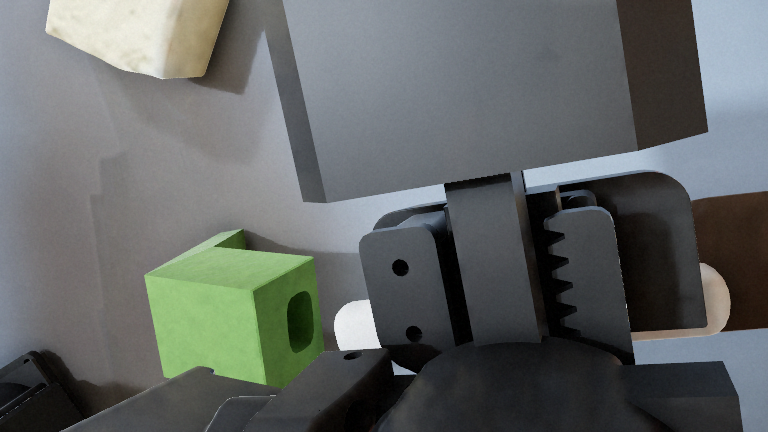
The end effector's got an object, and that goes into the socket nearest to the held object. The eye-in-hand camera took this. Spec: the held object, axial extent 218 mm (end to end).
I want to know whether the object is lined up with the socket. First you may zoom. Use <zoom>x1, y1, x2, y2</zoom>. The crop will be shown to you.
<zoom>260, 270, 380, 390</zoom>
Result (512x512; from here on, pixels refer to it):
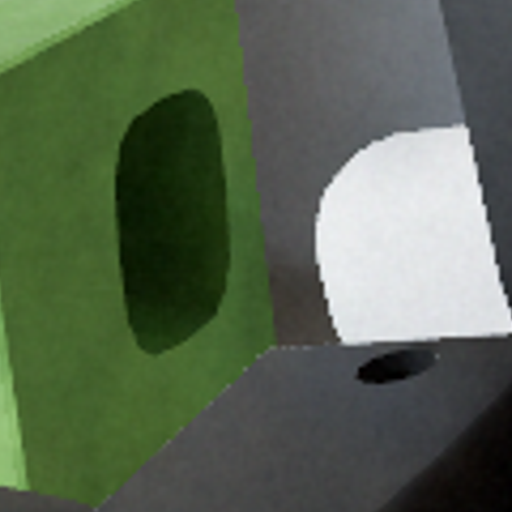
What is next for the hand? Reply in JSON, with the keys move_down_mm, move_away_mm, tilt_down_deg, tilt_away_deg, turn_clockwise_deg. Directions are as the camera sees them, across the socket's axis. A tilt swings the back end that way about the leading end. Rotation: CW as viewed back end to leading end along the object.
{"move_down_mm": -1.8, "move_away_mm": -6.8, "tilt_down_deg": 14, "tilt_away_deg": -6, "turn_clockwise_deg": 0}
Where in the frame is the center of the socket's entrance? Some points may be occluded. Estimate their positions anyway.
(174, 220)
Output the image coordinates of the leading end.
(331, 271)
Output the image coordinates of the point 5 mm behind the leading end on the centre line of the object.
(388, 265)
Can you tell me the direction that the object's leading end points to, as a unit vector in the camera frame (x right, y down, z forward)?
[-0.93, 0.15, 0.33]
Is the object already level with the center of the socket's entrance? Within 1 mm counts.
No
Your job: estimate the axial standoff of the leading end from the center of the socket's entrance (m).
0.0111
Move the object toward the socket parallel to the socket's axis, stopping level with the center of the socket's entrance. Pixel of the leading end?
(218, 251)
